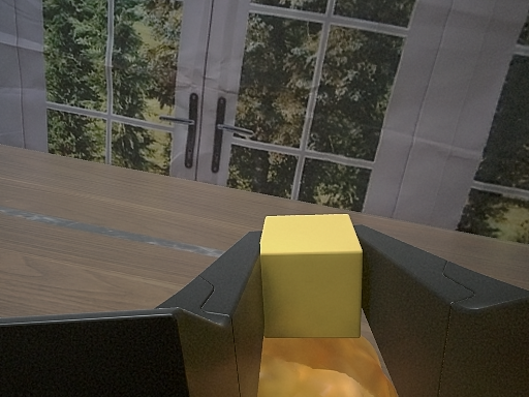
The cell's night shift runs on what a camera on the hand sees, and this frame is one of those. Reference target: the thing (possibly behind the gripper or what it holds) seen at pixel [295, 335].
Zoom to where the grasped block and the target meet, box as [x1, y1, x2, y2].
[230, 170, 420, 360]
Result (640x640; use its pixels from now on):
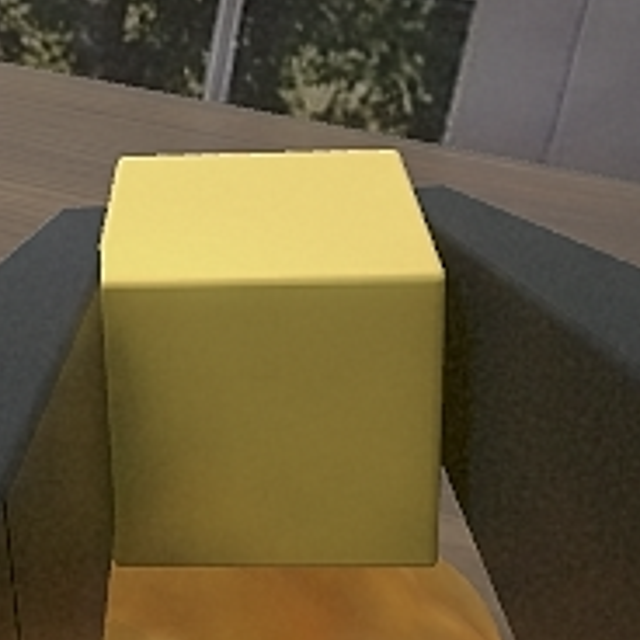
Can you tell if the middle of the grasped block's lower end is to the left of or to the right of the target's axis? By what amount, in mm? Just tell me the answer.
Right, 3 mm
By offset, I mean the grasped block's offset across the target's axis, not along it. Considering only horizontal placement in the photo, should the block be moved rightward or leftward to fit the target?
It should be moved leftward.
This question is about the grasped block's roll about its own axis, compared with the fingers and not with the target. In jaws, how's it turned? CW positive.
+5°
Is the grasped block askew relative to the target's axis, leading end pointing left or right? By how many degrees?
Right, 12°
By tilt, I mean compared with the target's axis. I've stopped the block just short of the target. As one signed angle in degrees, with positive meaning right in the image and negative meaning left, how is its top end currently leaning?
-12°
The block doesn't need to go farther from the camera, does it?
No, it doesn't.
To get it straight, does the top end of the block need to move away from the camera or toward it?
Away
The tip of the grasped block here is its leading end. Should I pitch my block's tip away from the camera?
No.
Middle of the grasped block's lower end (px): (268, 474)
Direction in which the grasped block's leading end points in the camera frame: [0.06, 0.95, 0.31]
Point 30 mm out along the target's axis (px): (287, 228)
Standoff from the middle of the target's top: 7 mm
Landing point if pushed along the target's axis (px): (252, 544)
